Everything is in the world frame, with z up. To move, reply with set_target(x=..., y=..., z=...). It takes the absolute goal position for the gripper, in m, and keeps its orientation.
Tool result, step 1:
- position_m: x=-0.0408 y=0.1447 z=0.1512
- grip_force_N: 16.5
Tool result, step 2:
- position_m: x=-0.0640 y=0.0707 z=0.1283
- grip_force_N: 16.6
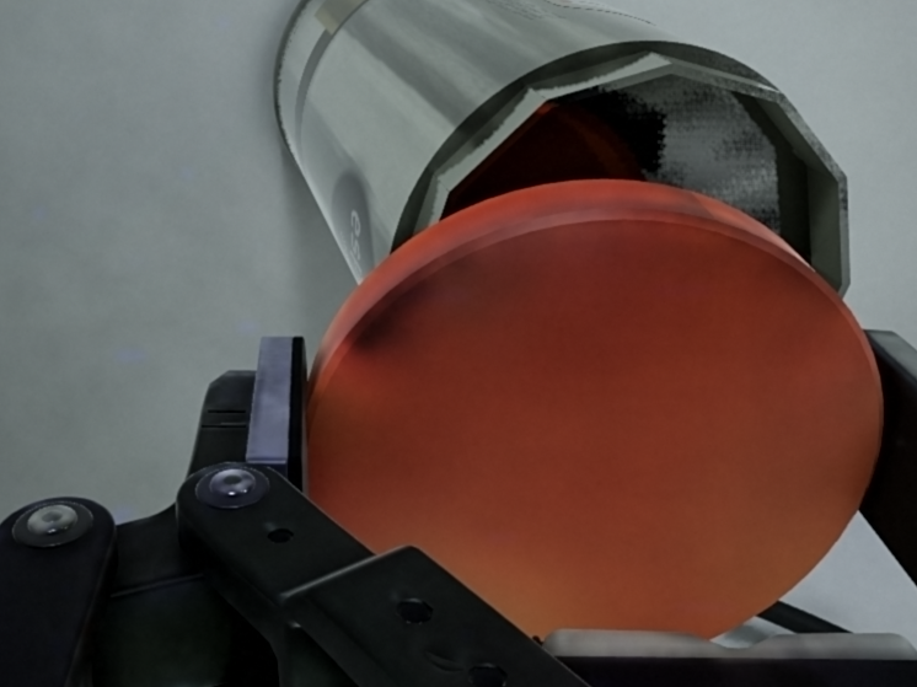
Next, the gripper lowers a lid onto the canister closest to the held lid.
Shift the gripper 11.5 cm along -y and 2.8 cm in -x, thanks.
set_target(x=-0.0920, y=-0.0443, z=0.1283)
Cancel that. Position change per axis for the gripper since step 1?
x=-0.0232 y=-0.0740 z=-0.0229
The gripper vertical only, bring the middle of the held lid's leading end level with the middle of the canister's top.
set_target(x=-0.0640, y=0.0707, z=0.1161)
